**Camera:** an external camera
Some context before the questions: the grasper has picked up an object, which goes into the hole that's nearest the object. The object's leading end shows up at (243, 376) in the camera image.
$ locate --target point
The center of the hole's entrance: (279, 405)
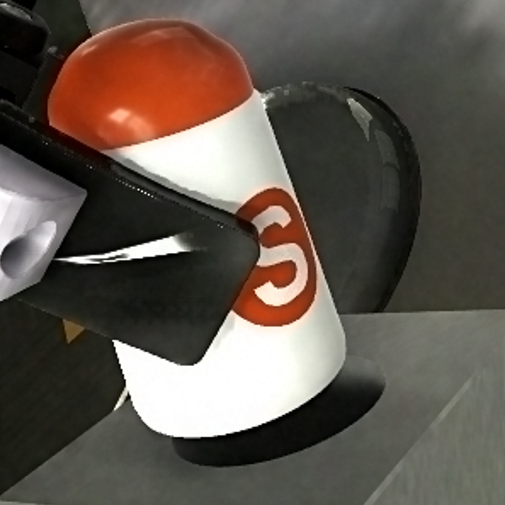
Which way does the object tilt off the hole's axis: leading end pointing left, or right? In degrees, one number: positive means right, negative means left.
0

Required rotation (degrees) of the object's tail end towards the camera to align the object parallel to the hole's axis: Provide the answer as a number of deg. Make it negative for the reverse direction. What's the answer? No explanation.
-5

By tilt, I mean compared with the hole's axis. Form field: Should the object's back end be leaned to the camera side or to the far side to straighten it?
The back end should be leaned 5° to the far side.

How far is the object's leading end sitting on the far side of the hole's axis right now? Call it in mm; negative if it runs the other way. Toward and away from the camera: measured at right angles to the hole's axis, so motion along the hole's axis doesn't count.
2.6

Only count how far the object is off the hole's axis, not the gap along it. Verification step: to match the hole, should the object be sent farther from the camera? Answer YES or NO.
NO
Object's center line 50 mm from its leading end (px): (146, 83)
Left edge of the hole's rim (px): (171, 443)
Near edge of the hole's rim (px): (296, 452)
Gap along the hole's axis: 5.9 mm
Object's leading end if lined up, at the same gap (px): (269, 374)
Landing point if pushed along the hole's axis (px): (254, 407)
